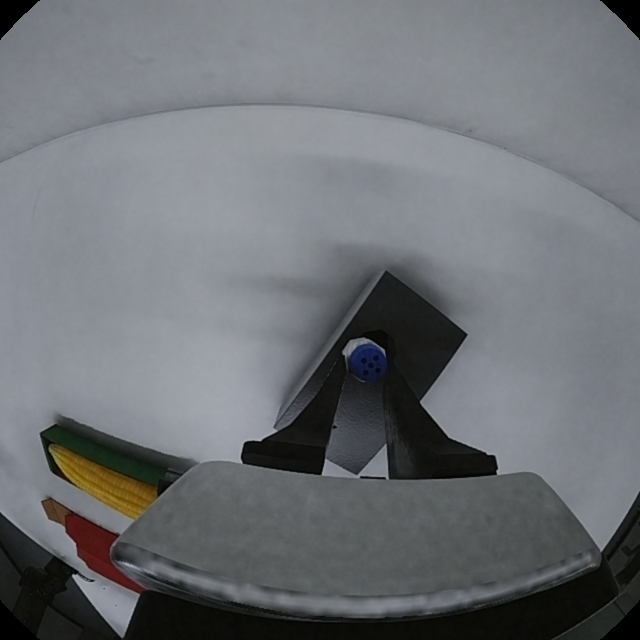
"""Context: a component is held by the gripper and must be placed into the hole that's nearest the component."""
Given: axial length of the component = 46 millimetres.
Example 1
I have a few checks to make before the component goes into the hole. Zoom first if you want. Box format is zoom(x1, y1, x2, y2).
zoom(300, 280, 420, 400)
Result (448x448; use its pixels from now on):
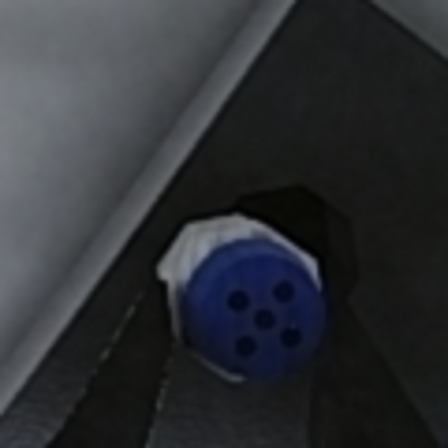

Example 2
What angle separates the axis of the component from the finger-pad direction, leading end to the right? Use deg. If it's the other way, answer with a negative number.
0

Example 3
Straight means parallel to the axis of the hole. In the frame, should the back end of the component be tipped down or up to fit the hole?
down

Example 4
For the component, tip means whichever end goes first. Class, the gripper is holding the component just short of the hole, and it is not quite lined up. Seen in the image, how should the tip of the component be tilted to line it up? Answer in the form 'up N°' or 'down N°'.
up 7°

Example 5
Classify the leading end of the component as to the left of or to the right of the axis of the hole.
left

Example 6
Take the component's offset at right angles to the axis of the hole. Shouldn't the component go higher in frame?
Yes

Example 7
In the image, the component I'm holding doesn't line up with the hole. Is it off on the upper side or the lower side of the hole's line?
lower
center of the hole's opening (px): (281, 264)
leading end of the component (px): (222, 279)
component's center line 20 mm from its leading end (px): (238, 294)
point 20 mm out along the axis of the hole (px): (303, 292)
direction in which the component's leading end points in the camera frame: [0.01, 0.00, 1.00]
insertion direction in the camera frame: [0.01, -0.12, 0.99]
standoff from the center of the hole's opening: 1.6 mm
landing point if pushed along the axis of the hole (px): (221, 277)
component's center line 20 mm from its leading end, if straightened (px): (237, 309)
